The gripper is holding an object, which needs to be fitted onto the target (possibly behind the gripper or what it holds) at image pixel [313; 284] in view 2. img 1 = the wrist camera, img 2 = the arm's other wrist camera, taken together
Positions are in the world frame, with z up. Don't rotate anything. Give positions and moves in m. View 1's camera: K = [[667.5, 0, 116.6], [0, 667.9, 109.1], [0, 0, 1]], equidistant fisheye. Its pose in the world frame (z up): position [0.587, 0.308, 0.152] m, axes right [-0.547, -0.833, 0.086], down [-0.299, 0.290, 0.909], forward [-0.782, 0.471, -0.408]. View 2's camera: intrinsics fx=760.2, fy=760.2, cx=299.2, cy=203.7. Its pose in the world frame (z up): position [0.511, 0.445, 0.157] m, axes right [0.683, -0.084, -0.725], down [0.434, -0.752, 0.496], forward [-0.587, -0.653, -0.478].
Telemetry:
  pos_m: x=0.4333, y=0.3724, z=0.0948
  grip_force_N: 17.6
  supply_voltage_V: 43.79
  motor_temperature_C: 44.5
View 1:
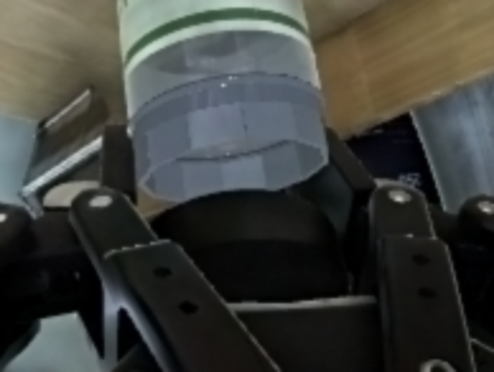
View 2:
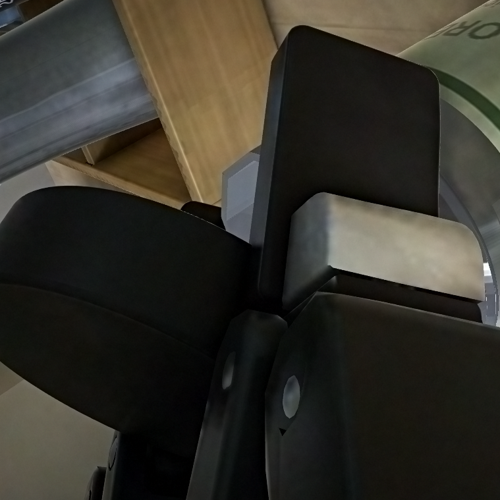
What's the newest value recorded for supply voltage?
43.79 V
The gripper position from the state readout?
x=0.4333, y=0.3724, z=0.0948
